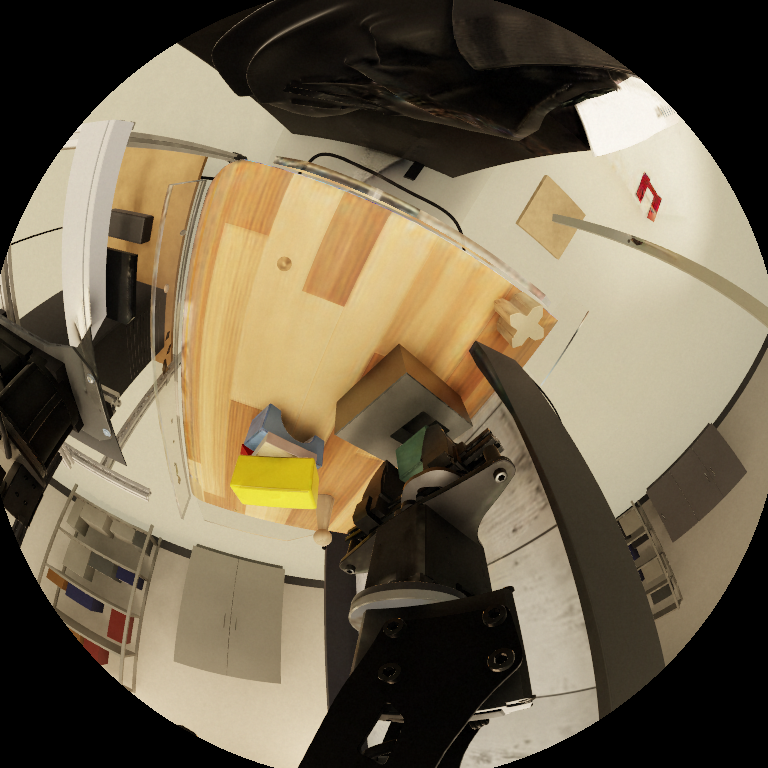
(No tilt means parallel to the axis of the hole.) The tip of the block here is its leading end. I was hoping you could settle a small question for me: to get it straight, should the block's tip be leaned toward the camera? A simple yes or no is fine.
Yes
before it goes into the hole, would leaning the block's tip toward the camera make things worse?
no
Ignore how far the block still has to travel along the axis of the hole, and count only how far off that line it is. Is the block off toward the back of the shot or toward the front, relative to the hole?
Toward the back
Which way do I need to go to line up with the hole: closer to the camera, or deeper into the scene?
Closer to the camera.
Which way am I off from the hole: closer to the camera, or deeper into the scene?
Deeper into the scene.
